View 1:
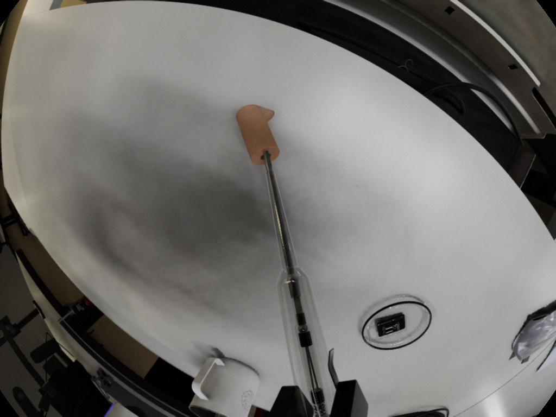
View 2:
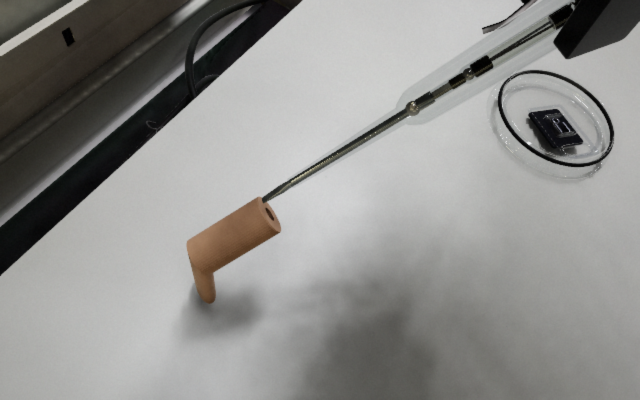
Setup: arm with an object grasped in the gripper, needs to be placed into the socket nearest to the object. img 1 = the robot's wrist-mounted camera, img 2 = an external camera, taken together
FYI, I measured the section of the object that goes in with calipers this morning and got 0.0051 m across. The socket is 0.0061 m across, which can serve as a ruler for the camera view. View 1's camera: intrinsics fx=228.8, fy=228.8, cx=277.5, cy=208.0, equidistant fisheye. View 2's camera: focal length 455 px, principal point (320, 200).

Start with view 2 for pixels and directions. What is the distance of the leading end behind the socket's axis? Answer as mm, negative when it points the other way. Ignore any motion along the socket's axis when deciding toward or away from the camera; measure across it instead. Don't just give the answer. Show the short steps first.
View 2: leading end at (262, 200), socket at (269, 214)
View 1: leading end at (265, 151), socket at (265, 156)
Let g be the gap along the axis, d the offset away from view 2's camera, and s the offset downward in view 2
s ≈ -6.0 mm
In view 2 it looks 0.3 mm out along the axis: 0.97 g + 0.25 d = 0.3
In view 1 it looks 0.9 mm across the axis (right is positive): 0.7 d - 0.71 s = 0.9
Solving: g = 1.5 mm, d = -4.8 mm
Answer: -4.8
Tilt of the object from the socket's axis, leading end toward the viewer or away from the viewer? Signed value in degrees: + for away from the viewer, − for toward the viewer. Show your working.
If it were straight, the object would be seen about 76° from end-on
It's seen about 65° from end-on
Its back end leans 76 - 65 = 11° toward the viewer, so its leading end points away from the viewer
Answer: 11
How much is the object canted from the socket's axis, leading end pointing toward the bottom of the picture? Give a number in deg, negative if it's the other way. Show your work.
Leading end at (262, 200)
50 mm back along its center line: (373, 132)
If it were straight, that would be at (374, 131)
The difference has a component of 0.4 px toward the bottom of the picture
At about 2.78 px/mm, that's 0.4 / 2.78 = 0.1 mm
Its back end leans asin(0.1 / 50) = 0° that way
Answer: 0
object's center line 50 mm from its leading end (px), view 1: (285, 243)
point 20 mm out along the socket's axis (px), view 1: (277, 187)
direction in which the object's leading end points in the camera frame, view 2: [-0.82, 0.48, 0.32]
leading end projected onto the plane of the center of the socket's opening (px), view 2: (259, 202)
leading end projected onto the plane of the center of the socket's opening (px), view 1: (264, 149)
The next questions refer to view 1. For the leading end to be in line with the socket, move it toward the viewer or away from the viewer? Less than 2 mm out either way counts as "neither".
away
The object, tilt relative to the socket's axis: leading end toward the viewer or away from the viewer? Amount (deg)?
away, 8°
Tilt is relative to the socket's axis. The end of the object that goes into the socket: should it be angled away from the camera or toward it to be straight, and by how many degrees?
Toward the camera, 8°
